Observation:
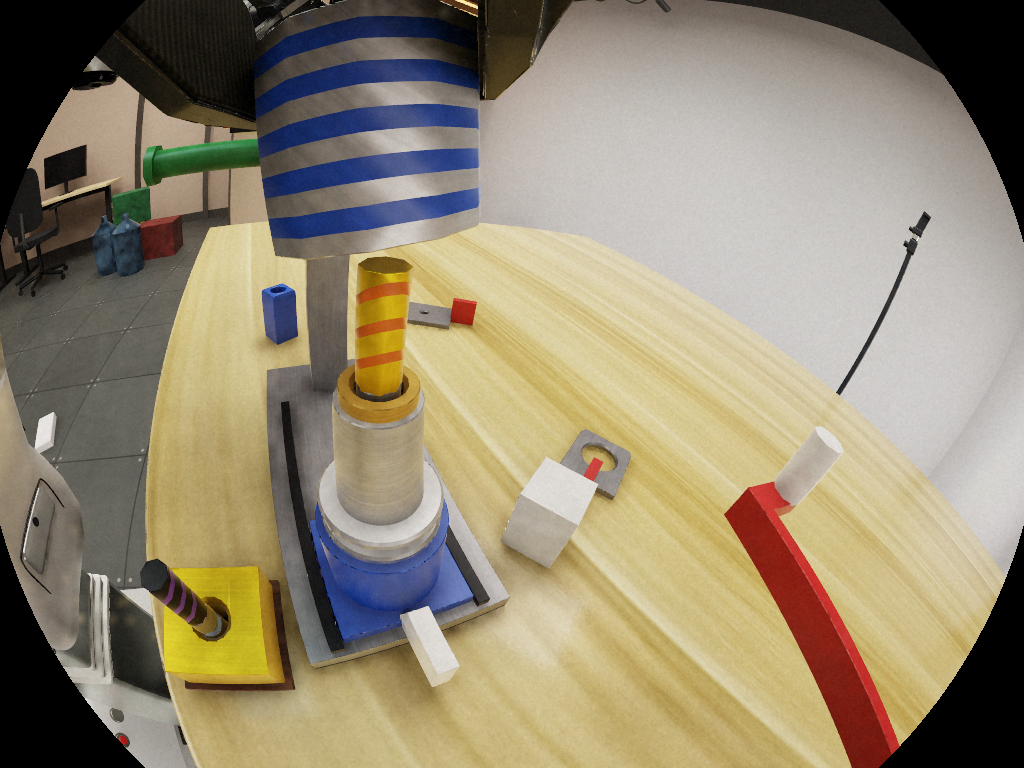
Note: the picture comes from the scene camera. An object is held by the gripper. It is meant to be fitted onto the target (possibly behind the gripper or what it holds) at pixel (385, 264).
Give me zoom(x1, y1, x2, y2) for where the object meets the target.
zoom(220, 0, 570, 350)
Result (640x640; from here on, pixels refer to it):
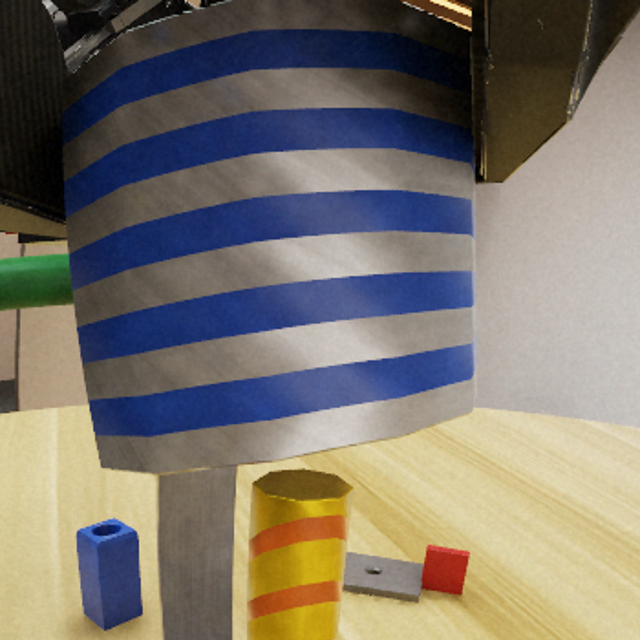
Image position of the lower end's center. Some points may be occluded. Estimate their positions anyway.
[287, 415]
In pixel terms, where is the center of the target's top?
[303, 483]
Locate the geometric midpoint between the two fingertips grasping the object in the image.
[283, 185]
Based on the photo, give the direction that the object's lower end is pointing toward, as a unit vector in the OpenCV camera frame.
[-0.01, 0.81, 0.59]
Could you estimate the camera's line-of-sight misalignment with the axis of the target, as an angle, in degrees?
72
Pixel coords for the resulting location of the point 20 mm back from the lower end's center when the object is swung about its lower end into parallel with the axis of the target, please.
[310, 254]
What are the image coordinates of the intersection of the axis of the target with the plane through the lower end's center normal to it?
[309, 429]
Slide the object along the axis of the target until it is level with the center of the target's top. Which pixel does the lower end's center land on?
[282, 466]
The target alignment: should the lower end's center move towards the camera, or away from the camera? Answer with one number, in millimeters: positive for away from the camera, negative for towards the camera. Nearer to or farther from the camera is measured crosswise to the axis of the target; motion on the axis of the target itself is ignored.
-6.3
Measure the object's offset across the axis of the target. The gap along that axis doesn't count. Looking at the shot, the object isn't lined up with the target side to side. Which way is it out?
Left
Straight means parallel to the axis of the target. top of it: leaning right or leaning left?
left
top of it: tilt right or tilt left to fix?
right
